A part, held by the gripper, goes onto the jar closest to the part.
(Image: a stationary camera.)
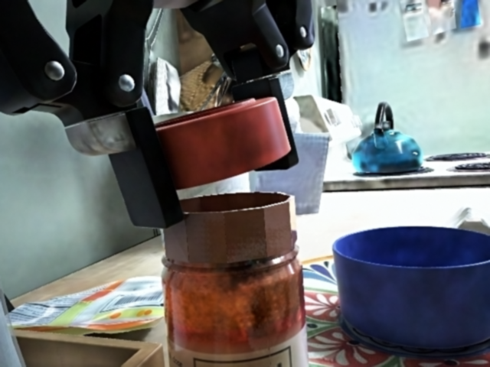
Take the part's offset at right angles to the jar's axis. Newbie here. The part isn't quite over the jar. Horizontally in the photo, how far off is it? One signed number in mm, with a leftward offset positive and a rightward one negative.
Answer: +2.8 mm
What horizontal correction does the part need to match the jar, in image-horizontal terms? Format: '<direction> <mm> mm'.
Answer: right 2.8 mm
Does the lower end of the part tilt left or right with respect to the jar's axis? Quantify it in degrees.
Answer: 10° right
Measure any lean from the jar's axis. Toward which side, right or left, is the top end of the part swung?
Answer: left
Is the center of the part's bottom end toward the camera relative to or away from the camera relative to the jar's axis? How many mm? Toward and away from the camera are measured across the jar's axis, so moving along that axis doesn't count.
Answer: Unclear from this view: somewhere between 8.0 mm toward and 3.0 mm away. A closer look or another angle would help.
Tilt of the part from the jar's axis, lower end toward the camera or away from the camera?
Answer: away
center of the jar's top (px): (226, 200)
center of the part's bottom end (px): (216, 167)
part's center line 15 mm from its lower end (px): (205, 127)
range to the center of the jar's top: 15.9 cm
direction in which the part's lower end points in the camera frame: [0.25, 0.95, 0.21]
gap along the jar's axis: 12.5 mm
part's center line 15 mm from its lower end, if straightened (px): (212, 126)
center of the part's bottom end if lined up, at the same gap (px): (223, 166)
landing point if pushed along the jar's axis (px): (219, 200)
